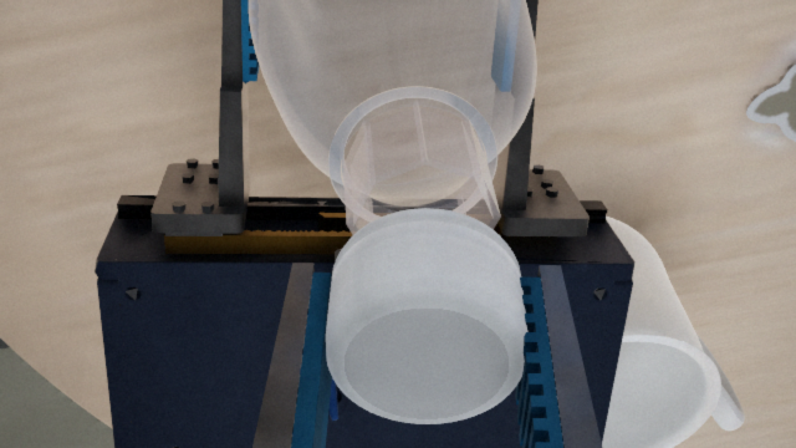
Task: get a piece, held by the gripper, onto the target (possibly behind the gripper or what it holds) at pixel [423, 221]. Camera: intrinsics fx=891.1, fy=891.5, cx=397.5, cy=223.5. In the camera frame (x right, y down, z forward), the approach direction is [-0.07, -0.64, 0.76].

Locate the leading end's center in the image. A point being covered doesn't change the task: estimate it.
(426, 273)

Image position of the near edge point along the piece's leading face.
(416, 203)

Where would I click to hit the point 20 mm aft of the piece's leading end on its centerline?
(426, 358)

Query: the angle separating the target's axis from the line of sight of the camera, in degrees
40°

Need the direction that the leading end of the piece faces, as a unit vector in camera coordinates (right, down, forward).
[0.02, -0.63, 0.77]

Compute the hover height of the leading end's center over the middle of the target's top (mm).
7.4 mm

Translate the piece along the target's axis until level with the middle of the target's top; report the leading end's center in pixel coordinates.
(422, 245)

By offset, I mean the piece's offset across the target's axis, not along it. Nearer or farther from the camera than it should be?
farther

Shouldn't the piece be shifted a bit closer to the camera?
Yes

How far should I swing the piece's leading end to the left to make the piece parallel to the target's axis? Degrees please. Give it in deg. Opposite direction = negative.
5

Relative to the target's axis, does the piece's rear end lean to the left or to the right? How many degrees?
Left, 5°

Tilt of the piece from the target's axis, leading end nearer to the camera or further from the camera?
Further

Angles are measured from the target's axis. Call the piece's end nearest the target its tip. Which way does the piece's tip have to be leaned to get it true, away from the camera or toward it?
Toward
